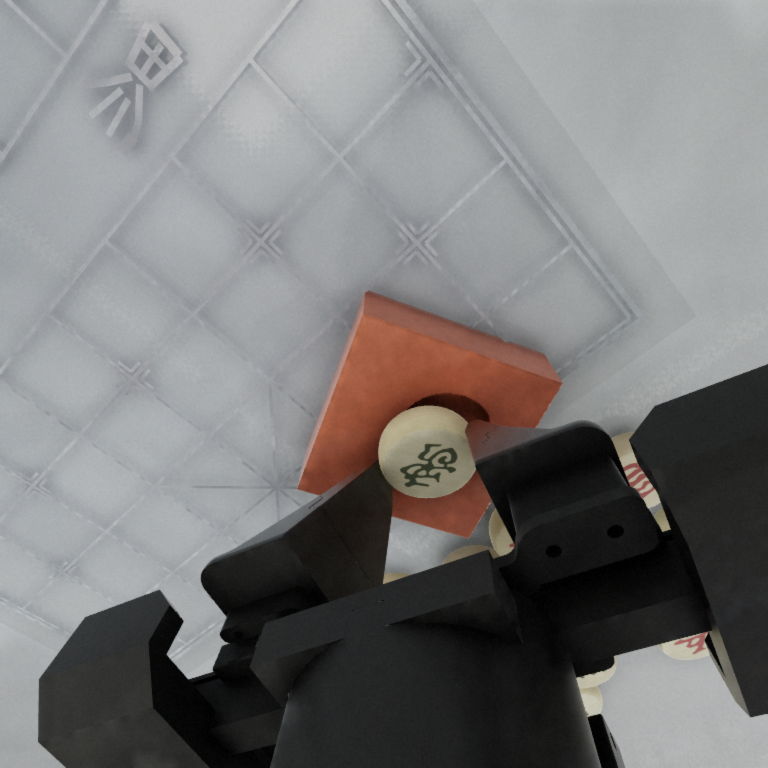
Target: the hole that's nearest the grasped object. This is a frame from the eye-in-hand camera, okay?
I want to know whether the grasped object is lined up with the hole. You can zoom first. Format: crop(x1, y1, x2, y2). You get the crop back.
crop(330, 340, 550, 560)
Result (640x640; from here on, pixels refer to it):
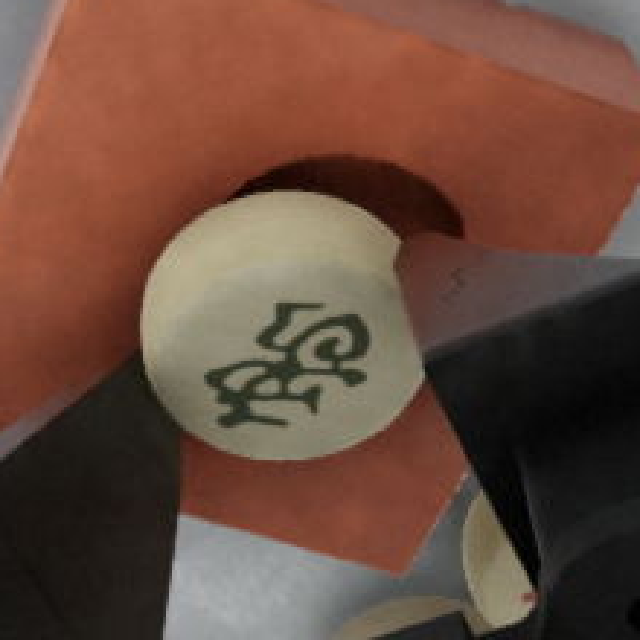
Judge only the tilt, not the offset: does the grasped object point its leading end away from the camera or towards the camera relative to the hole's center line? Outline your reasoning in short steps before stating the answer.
If it were straight, the grasped object would be seen about 35° from end-on
It's seen about 41° from end-on
Its back end leans 41 - 35 = 6° away from the camera, so its leading end points towards the camera
Answer: Towards
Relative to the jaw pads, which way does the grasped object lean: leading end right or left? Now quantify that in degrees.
0°
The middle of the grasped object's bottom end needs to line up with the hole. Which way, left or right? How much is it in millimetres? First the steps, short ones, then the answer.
Leading end at (280, 294), hole at (332, 278)
Gap along the axis ≈ 2.0 mm
Pushed straight in, it lands at (279, 285)
Its miss has a component of 52.9 px left
Scale that way ≈ 7.63 px/mm
Offset = 52.9 / 7.63 = 6.9 mm
Answer: 6.9 mm right
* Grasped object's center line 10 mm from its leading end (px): (287, 346)
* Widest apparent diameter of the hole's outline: 285 px
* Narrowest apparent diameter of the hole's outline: 235 px
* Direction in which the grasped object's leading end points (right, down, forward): [-0.02, -0.56, 0.83]
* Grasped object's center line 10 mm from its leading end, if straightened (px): (286, 340)
